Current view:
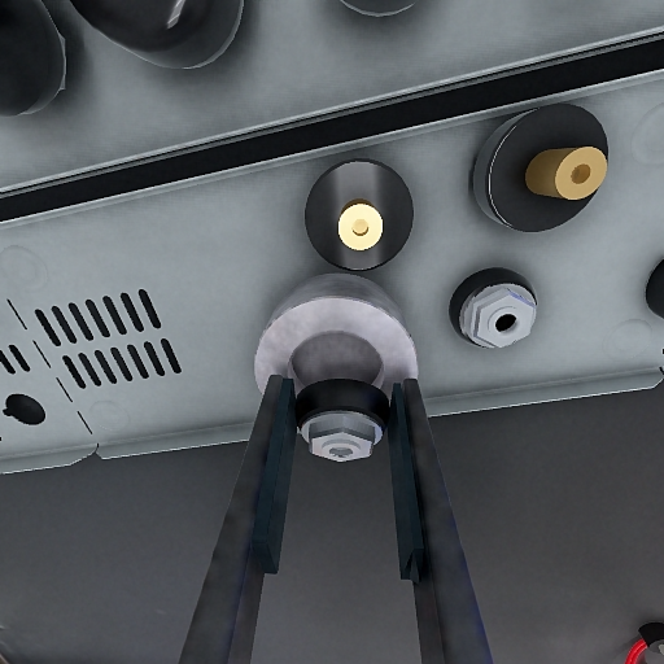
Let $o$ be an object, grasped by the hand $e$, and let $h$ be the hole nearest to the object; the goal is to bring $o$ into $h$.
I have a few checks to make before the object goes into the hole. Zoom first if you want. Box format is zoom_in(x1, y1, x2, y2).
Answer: zoom_in(260, 290, 450, 480)
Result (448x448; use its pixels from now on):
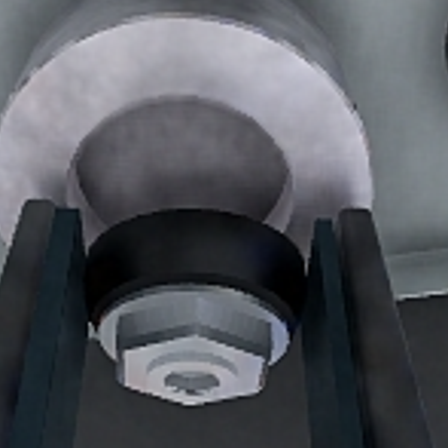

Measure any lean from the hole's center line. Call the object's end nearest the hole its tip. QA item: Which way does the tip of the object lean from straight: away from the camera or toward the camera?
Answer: The tip leans 21° toward the camera.

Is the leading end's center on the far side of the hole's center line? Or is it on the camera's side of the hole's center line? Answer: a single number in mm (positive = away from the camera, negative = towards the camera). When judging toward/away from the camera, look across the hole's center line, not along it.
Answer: 6.1

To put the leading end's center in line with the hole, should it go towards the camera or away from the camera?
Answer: towards
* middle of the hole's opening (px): (178, 198)
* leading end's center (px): (194, 273)
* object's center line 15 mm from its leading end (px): (191, 382)
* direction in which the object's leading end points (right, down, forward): [0.04, -0.73, 0.68]
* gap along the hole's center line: 8.7 mm
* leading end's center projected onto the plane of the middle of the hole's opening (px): (195, 235)
